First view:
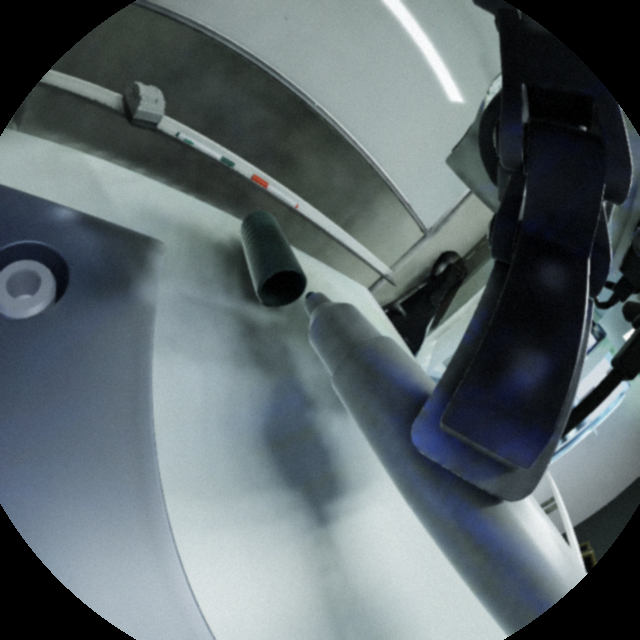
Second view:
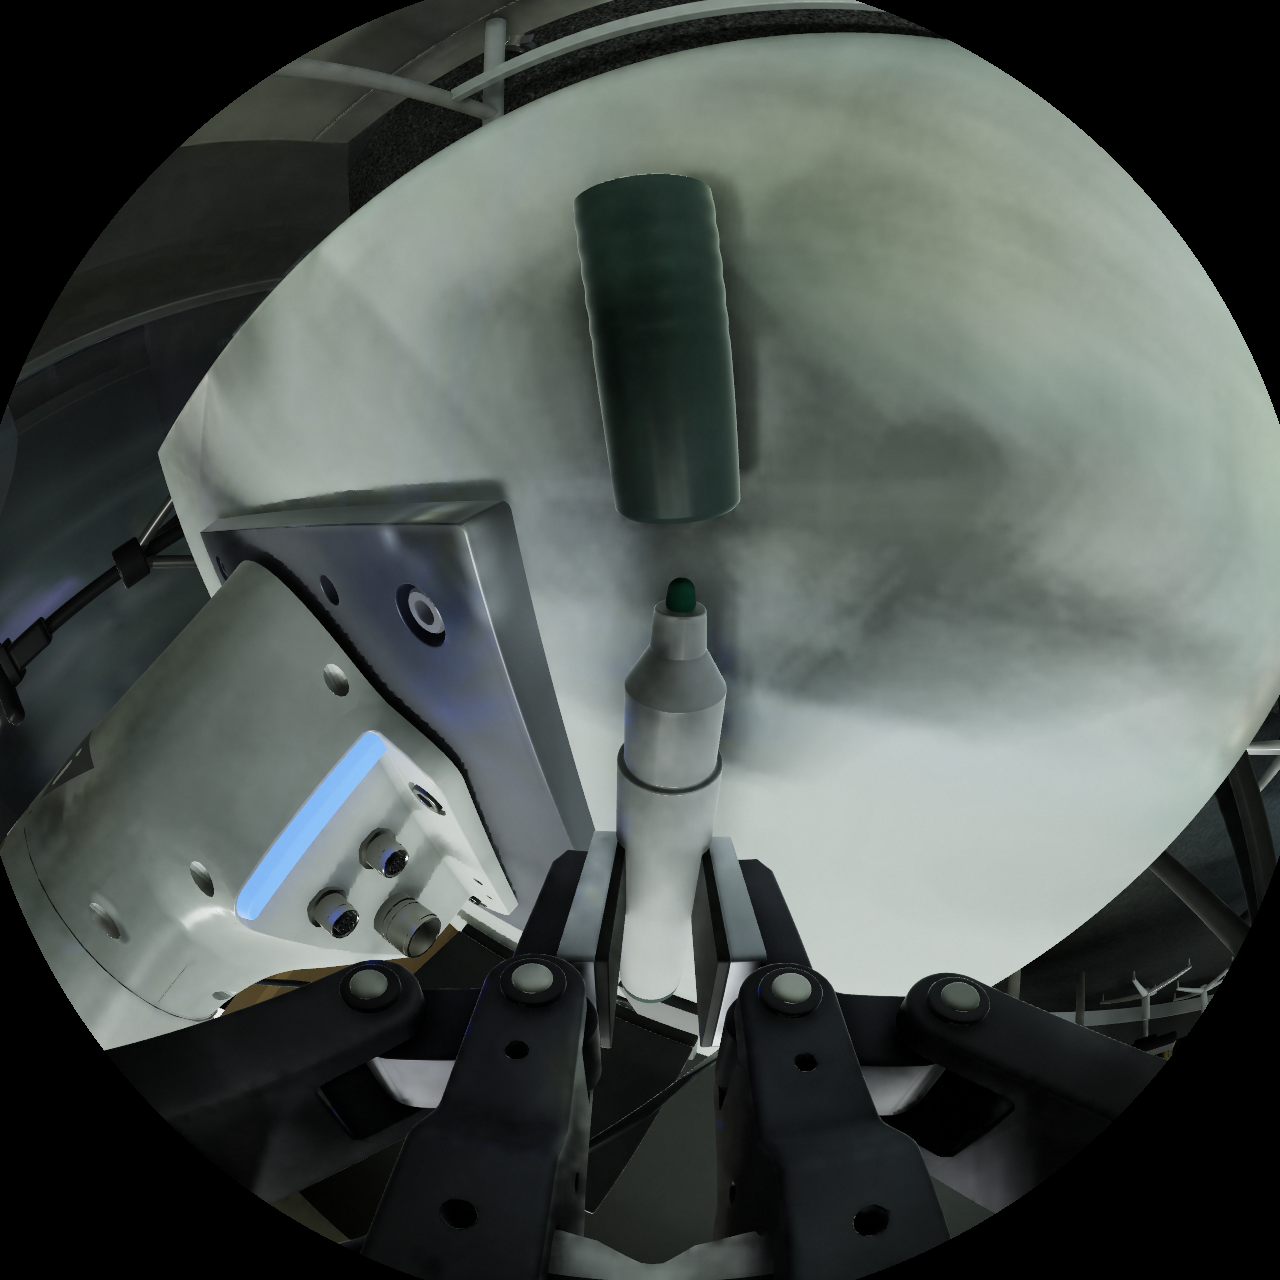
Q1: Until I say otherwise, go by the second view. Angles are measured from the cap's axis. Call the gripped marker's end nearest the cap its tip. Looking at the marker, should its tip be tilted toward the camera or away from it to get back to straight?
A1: toward
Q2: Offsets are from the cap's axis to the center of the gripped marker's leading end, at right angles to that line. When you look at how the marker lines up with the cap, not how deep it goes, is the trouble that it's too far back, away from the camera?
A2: No
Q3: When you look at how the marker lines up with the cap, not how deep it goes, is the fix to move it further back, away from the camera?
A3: Yes
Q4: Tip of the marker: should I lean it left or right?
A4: Left.
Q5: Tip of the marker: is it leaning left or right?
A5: Right.
